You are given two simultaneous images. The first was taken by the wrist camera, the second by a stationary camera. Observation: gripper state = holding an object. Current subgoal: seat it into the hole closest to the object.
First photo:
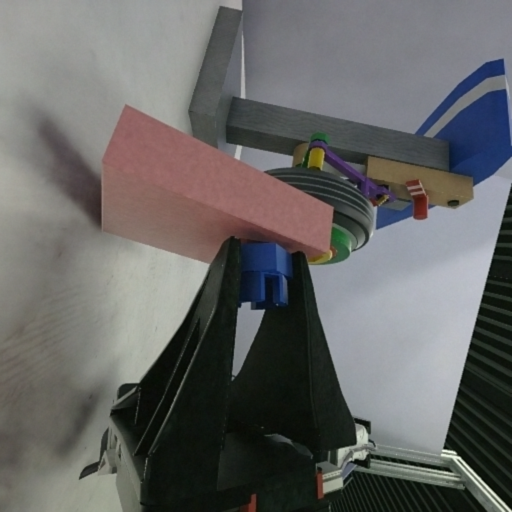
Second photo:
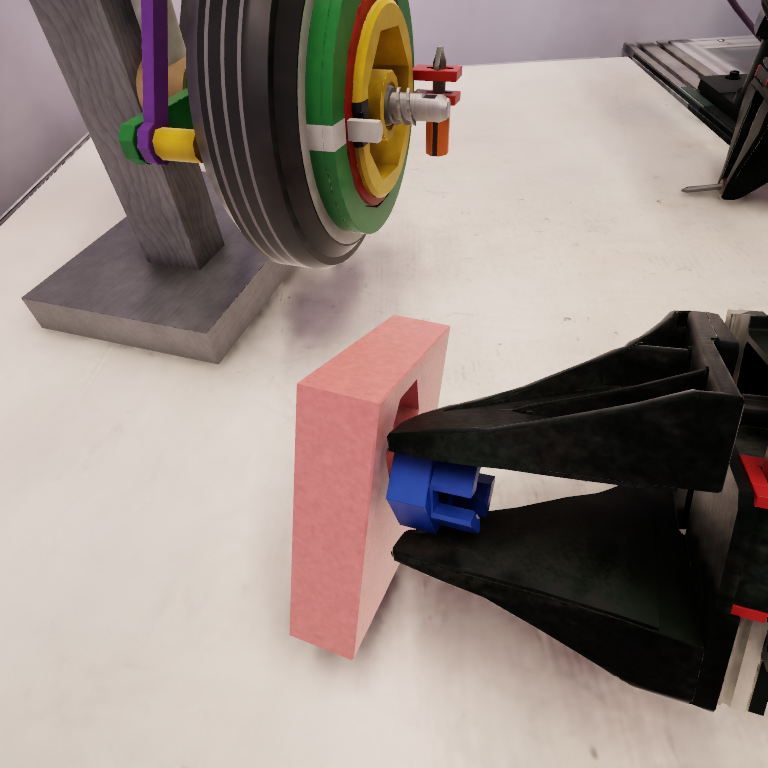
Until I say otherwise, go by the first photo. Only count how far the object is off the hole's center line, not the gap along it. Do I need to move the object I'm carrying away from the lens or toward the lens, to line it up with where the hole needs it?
I need to move it away from the lens.
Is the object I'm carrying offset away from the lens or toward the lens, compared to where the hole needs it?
It's offset toward the lens.
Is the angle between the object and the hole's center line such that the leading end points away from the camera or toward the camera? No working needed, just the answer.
Away
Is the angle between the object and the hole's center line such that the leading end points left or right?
Left
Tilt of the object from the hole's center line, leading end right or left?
Left
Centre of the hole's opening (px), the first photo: (258, 251)
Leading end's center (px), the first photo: (256, 254)
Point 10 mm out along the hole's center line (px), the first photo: (255, 269)
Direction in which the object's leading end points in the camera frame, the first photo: [-0.01, -0.94, 0.33]
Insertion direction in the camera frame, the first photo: [0.17, -0.93, 0.31]
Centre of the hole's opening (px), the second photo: (403, 430)
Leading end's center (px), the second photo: (408, 470)
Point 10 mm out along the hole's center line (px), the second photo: (432, 438)
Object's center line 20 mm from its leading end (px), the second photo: (471, 483)
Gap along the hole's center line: 6 mm
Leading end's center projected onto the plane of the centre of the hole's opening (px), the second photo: (389, 465)
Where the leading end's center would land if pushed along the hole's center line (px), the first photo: (258, 242)
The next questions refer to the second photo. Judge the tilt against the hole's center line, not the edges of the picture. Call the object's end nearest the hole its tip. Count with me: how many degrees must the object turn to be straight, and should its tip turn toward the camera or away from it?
10 degrees, toward the camera.
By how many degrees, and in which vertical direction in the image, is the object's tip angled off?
4° down
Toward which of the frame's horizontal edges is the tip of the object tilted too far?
Toward the bottom edge
